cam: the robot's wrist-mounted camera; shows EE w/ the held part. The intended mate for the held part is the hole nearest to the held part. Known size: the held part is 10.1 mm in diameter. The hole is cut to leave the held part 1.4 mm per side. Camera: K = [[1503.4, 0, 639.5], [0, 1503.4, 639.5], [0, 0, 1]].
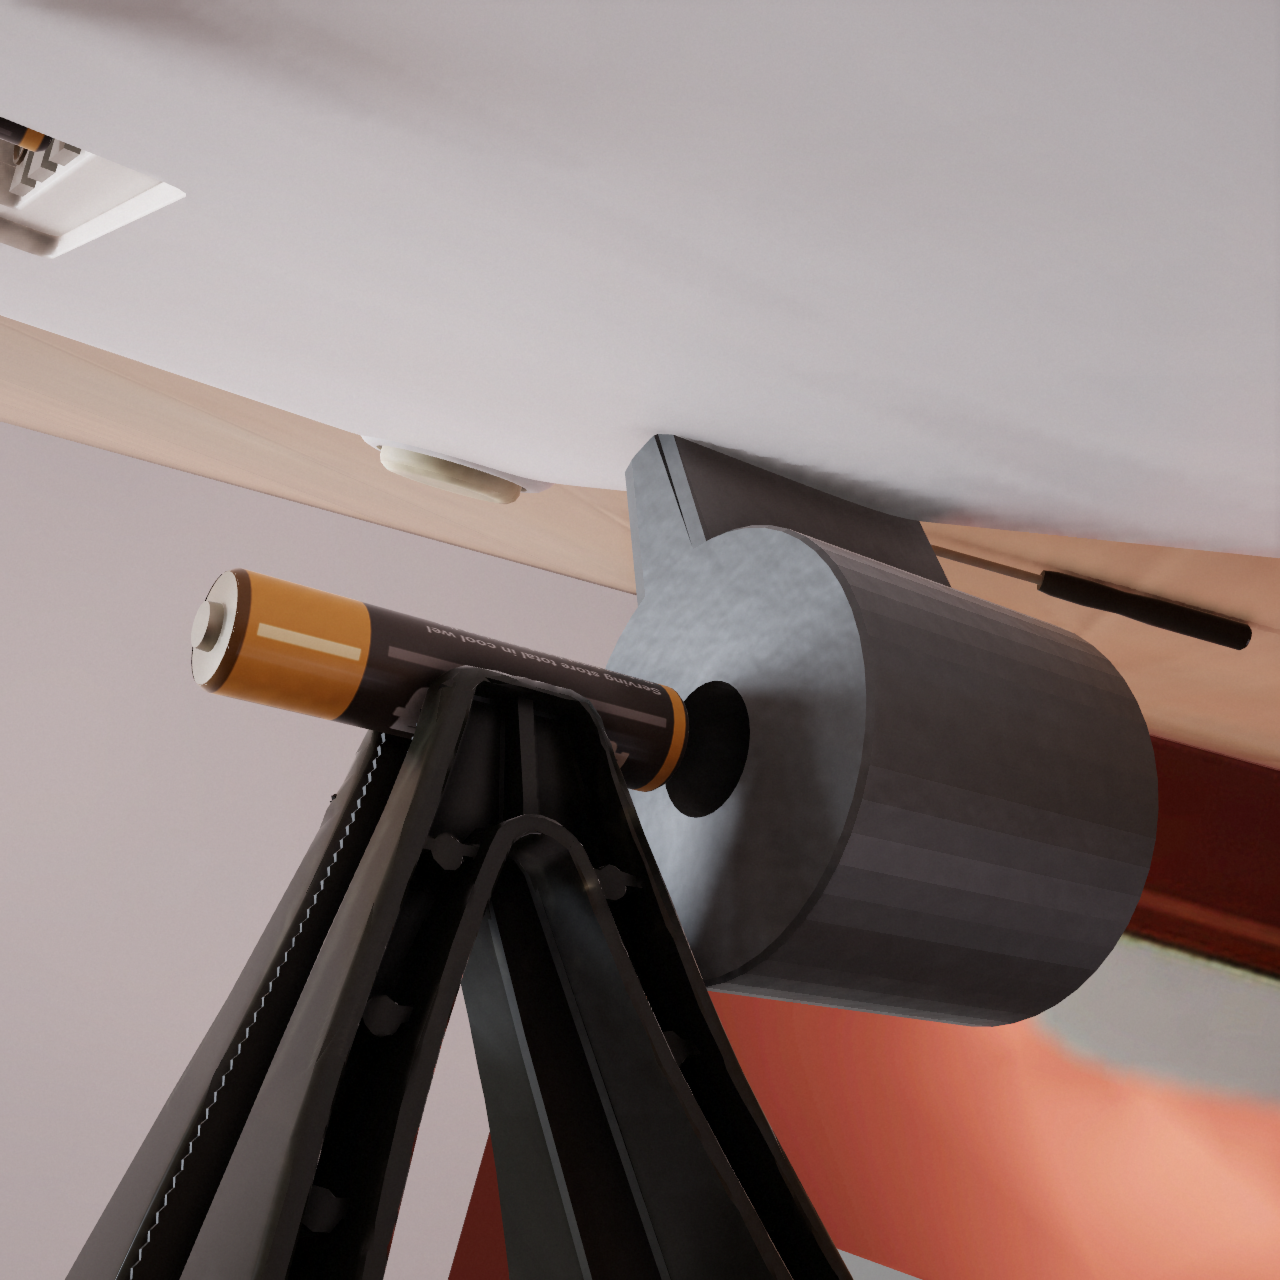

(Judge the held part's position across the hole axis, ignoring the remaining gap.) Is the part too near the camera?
No

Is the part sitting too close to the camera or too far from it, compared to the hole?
Too far
